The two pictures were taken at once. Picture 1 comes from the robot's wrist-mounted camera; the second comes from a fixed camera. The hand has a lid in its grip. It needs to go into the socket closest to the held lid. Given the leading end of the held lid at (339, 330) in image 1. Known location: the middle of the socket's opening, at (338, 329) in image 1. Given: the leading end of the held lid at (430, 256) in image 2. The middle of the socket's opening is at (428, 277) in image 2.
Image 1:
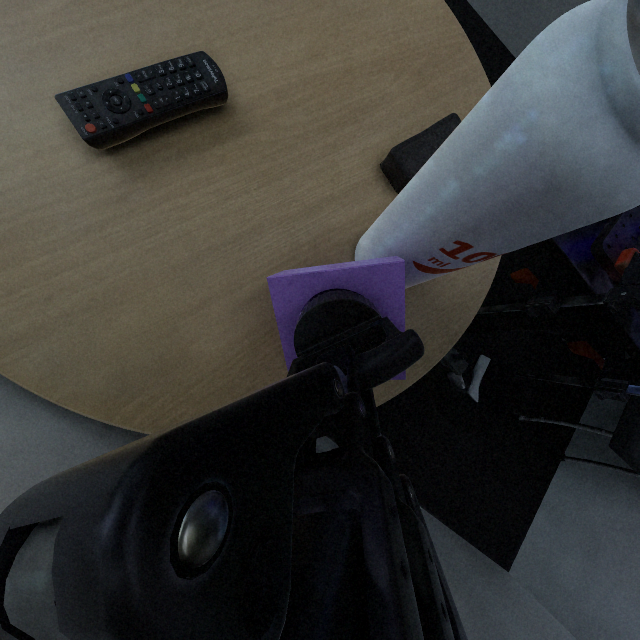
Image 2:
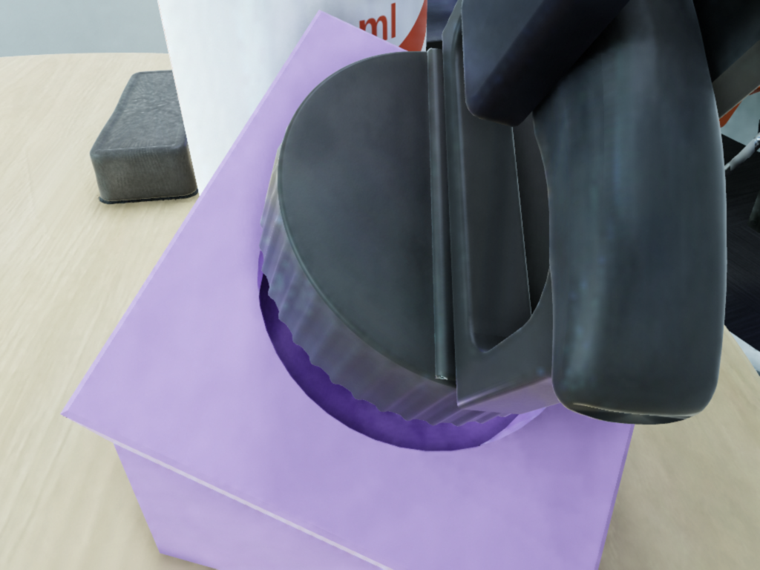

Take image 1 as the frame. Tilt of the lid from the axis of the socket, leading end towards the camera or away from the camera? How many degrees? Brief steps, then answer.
Leading end at (339, 330)
20 mm back along its center line: (340, 343)
If it were straight, that would be at (336, 341)
The difference has a component of 0.9 px away from the camera
At about 1.24 px/mm, that's 0.9 / 1.24 = 0.7 mm
Its tail end leans asin(0.7 / 20) = 2° that way, so its leading end points towards the camera
=> Towards, 2°

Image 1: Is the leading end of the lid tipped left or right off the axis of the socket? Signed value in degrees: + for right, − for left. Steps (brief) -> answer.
Leading end at (339, 330)
20 mm back along its center line: (340, 343)
If it were straight, that would be at (336, 341)
The difference has a component of 4.5 px right
At about 1.41 px/mm, that's 4.5 / 1.41 = 3.2 mm
Its tail end leans asin(3.2 / 20) = 9° that way, so its leading end points left
=> -9

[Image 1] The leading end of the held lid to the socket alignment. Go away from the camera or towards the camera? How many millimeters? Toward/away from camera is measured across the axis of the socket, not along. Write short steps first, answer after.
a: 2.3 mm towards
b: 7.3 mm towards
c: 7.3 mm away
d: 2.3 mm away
Image 1: leading end at (339, 330), socket at (338, 329)
Image 2: leading end at (430, 256), socket at (428, 277)
Let g be the gap along the axis, d the offset away from image 1's camera, and s the offset to the right in image 1
s ≈ 1.0 mm
In image 1 it looks 0.3 mm out along the axis: 0.41 g + 0.91 d - 0.01 s = 0.3
In image 2 it looks 3.8 mm out along the axis: 0.43 g - 0.19 d + 0.88 s = 3.8
Solving: g = 5.8 mm, d = -2.3 mm
=> d
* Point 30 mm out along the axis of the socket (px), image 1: (333, 346)
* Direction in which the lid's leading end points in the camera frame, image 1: [0.05, -0.43, 0.90]
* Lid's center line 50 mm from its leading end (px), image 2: (570, 82)
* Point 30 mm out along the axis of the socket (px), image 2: (472, 211)
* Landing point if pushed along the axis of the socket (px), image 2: (424, 267)
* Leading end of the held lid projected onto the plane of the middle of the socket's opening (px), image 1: (340, 327)

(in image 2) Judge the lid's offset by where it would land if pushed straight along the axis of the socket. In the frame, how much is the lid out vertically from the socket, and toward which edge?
2.3 mm, toward the top edge
